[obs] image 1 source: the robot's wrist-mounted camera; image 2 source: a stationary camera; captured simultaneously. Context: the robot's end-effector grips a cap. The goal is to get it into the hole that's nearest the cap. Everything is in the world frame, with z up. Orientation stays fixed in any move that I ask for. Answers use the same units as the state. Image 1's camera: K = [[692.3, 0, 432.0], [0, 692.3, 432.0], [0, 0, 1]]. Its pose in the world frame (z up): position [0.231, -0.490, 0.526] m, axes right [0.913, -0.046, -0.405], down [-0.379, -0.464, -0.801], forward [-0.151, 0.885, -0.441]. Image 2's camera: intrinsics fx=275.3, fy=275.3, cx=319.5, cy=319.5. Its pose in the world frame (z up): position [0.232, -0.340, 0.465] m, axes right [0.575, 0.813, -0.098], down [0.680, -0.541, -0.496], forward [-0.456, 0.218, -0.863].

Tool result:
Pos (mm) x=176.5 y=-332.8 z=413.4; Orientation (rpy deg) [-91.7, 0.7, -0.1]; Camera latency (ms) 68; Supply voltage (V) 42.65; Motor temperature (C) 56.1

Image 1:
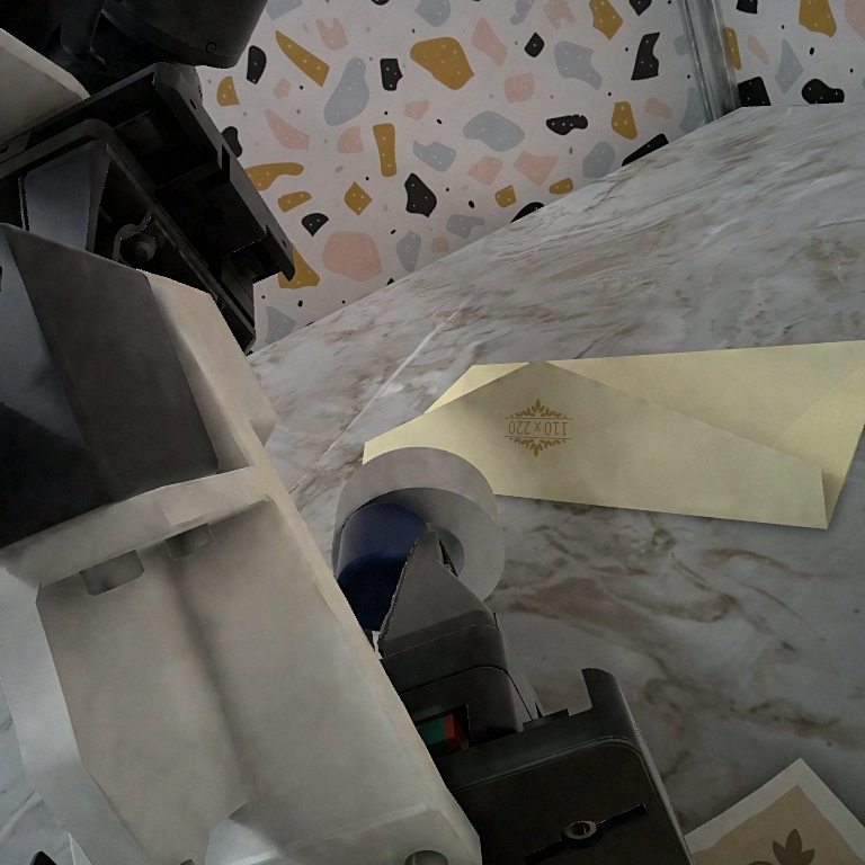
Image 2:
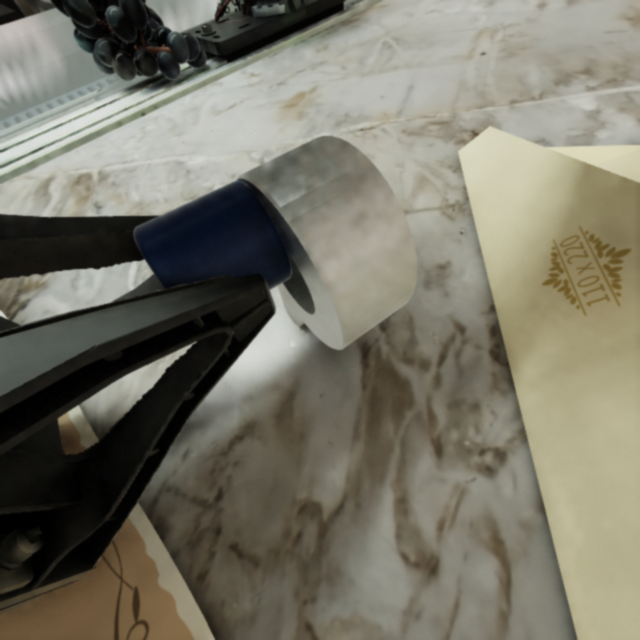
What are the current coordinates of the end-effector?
x=176.5 y=-332.8 z=413.4
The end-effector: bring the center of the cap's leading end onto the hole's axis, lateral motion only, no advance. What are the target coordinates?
x=181.8 y=-332.8 z=401.8
